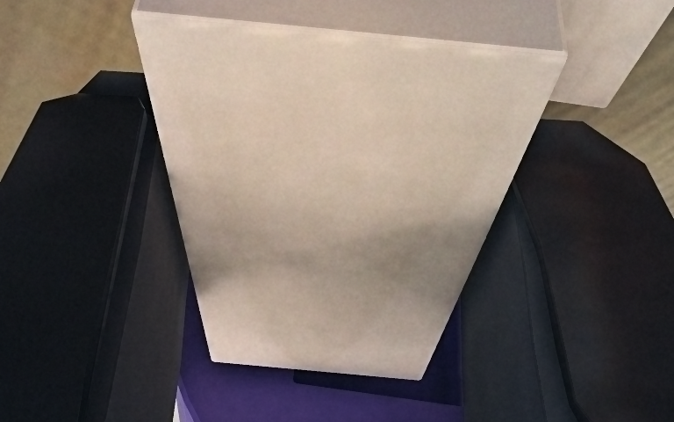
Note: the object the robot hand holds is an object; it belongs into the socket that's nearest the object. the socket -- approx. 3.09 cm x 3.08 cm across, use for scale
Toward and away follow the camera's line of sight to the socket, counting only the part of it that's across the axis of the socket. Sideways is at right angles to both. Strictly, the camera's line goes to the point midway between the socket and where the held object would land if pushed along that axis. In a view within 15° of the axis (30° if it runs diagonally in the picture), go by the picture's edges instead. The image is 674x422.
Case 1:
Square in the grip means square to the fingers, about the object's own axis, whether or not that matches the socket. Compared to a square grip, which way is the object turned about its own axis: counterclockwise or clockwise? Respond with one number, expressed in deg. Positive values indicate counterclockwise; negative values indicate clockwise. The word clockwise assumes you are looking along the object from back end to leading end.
-3
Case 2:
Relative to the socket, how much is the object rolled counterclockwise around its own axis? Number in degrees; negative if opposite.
1
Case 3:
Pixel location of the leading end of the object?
(324, 278)
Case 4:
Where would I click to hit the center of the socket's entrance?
(403, 301)
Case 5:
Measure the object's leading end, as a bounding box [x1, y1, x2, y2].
[210, 189, 422, 381]
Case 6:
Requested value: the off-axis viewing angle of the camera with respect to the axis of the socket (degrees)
29°
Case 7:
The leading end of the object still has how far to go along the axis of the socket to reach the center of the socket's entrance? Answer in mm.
4.4 mm
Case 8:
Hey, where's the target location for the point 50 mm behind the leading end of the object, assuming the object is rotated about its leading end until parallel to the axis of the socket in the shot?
(394, 27)
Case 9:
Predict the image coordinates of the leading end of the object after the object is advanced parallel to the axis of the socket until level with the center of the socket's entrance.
(321, 291)
